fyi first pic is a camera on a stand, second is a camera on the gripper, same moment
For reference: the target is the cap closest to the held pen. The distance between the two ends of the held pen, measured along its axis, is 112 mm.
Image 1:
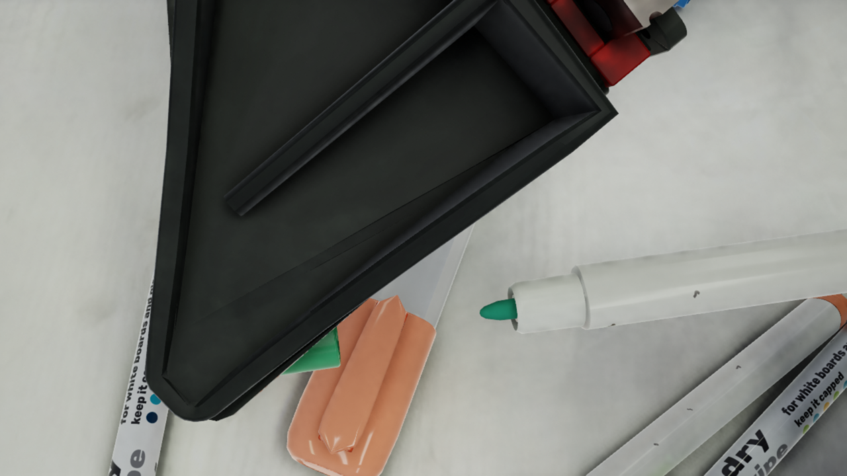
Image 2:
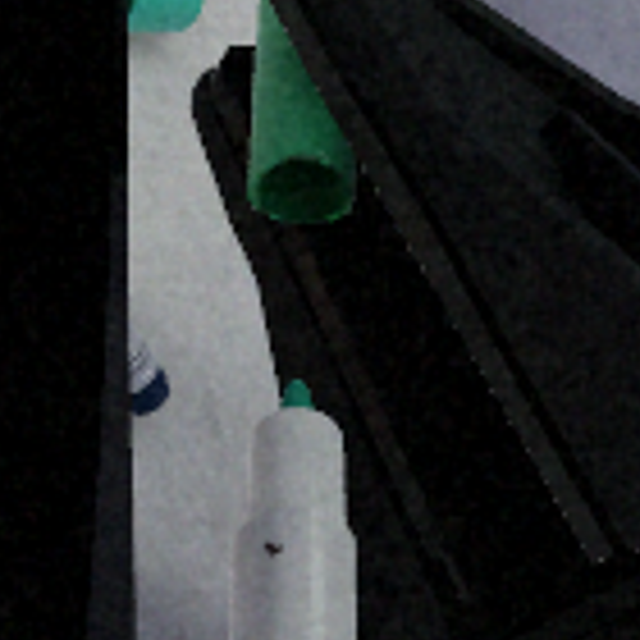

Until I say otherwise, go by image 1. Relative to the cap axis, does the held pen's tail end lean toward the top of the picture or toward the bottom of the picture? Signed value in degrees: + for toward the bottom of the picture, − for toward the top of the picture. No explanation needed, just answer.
0
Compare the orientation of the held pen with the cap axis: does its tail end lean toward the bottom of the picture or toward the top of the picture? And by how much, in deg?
0°
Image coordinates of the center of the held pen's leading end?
(479, 313)
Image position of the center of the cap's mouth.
(336, 334)
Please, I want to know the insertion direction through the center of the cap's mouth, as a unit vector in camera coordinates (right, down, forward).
[-0.99, 0.13, -0.09]
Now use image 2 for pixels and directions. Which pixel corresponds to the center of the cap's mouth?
(302, 191)
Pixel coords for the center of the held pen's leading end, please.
(297, 381)
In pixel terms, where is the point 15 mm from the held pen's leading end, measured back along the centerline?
(295, 506)
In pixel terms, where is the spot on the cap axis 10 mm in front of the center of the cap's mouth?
(300, 261)
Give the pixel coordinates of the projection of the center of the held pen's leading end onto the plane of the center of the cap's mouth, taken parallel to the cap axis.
(302, 193)
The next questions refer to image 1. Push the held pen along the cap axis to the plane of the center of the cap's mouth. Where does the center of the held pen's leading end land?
(336, 333)
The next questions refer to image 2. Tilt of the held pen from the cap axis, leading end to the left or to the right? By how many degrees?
Left, 1°
